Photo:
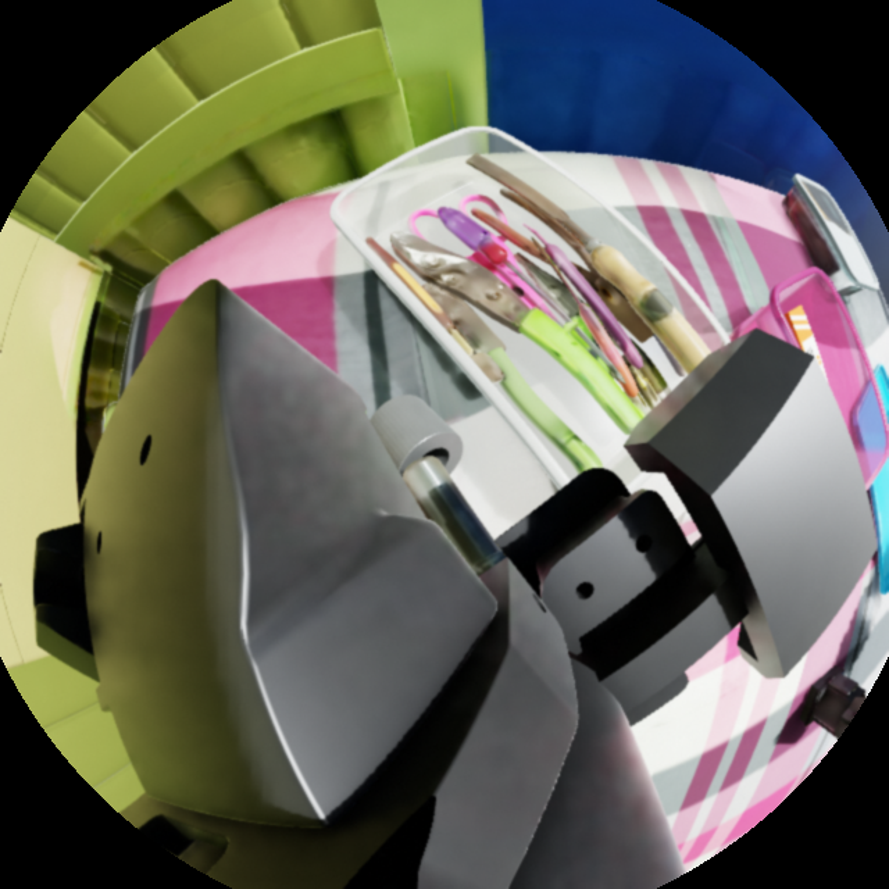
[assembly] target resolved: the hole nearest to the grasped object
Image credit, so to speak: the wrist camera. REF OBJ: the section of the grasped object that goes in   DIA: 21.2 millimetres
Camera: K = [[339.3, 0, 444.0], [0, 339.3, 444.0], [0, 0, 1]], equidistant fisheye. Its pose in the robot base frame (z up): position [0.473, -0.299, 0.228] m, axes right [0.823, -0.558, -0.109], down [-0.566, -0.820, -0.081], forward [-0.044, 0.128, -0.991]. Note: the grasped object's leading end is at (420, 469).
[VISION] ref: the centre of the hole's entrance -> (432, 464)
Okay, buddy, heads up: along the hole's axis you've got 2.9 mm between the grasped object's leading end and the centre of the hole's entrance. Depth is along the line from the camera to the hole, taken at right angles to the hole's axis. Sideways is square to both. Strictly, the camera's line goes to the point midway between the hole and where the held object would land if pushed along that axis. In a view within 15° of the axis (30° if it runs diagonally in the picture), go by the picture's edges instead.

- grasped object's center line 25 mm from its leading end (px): (445, 508)
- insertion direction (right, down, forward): [-0.57, -0.59, 0.57]
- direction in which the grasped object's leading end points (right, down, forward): [-0.50, -0.71, 0.50]
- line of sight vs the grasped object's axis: 61°
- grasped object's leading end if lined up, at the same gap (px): (435, 468)
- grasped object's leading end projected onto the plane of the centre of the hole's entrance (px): (417, 465)
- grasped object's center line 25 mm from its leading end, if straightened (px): (449, 503)

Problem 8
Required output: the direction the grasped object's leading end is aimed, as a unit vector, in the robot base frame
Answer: [-0.03, 0.92, -0.39]

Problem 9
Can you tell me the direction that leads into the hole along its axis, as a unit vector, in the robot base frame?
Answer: [-0.16, 0.87, -0.46]

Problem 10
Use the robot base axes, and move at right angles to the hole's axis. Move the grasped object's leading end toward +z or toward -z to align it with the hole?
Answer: -z

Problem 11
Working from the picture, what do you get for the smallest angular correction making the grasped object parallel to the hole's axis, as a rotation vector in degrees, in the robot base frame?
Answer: [-5, 3, 7]

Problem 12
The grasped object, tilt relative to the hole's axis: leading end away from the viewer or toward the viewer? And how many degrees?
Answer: 5° toward

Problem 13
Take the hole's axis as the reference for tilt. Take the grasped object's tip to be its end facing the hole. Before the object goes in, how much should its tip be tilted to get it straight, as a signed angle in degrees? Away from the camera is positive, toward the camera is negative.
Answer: +5°

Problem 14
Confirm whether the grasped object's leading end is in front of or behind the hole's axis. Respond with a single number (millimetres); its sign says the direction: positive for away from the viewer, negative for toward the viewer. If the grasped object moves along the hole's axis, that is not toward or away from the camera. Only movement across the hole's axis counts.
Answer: -8.1

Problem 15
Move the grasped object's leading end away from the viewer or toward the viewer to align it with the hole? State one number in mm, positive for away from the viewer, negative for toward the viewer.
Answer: 8.1

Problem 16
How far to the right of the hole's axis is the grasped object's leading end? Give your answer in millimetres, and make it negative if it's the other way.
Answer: -6.1

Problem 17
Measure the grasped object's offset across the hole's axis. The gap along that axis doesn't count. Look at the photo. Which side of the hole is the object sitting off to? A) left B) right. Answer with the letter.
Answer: A

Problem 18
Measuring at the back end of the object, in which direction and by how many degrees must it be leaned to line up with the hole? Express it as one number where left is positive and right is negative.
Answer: -7°

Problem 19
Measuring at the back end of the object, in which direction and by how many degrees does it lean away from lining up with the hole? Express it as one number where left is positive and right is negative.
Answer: +7°
